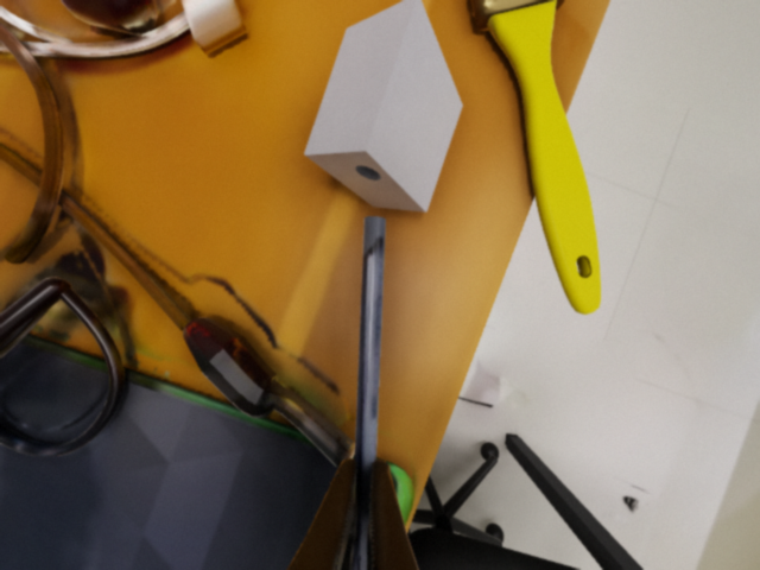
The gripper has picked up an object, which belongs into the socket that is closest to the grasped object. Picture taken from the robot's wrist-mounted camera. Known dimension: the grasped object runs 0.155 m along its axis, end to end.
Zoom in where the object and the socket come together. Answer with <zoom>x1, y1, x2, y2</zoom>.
<zoom>290, 120, 470, 300</zoom>
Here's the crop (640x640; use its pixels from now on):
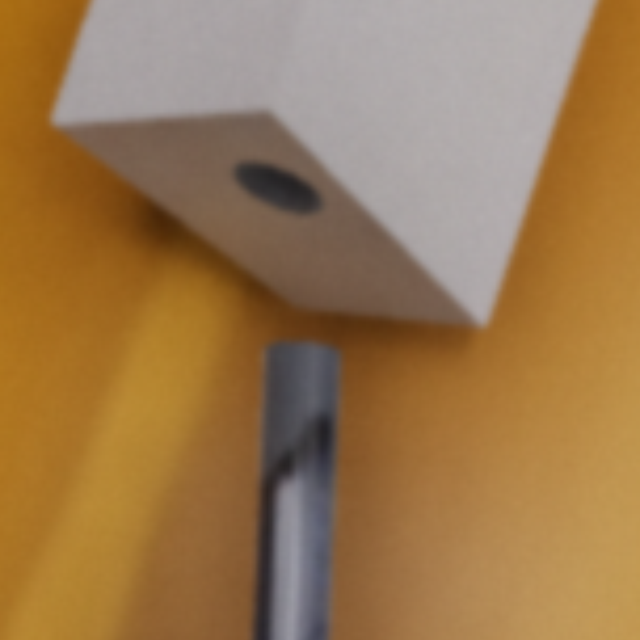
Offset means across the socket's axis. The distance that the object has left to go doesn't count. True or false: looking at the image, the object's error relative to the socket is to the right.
True
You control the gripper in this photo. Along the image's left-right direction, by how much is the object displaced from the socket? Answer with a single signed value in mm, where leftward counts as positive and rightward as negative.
-7 mm
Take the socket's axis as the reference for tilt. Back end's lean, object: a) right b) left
a
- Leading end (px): (302, 351)
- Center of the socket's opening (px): (278, 189)
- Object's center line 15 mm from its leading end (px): (295, 517)
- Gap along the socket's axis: 13 mm
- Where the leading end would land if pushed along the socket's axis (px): (348, 213)
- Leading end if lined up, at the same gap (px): (231, 327)
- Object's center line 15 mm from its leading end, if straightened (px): (248, 508)
